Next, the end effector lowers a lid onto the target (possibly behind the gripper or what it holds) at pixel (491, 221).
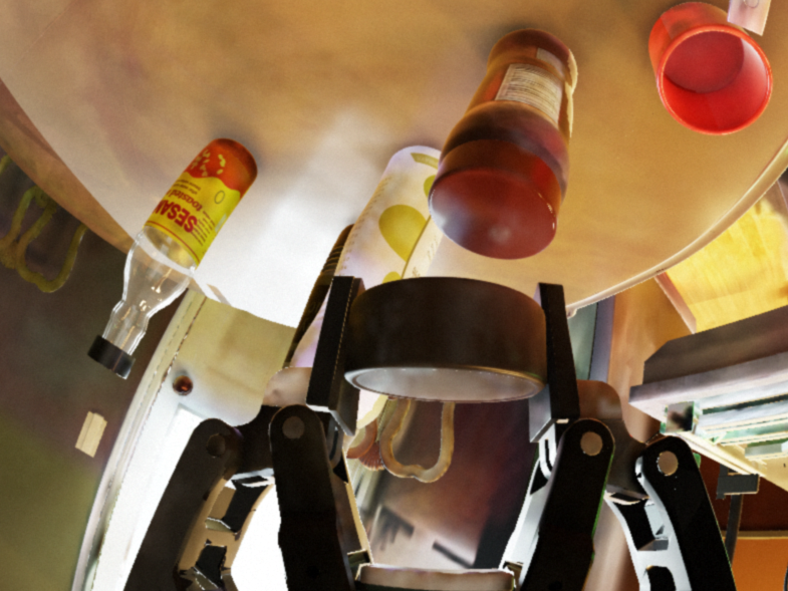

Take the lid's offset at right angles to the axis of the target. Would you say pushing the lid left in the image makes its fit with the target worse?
Yes
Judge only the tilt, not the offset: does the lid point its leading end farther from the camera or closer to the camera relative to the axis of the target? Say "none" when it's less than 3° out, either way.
Closer
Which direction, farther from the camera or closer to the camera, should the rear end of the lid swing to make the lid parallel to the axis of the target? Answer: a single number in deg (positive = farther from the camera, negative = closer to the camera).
-5
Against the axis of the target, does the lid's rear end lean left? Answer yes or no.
No
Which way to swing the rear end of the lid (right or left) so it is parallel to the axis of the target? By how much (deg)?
Left, 14°
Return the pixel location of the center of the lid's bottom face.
[448, 317]
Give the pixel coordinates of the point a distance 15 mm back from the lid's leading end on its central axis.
[445, 374]
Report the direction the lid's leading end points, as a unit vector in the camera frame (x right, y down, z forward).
[0.05, -0.93, 0.38]
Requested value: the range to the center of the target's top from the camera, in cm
12.1 cm
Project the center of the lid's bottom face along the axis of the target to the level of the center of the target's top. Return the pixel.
[479, 217]
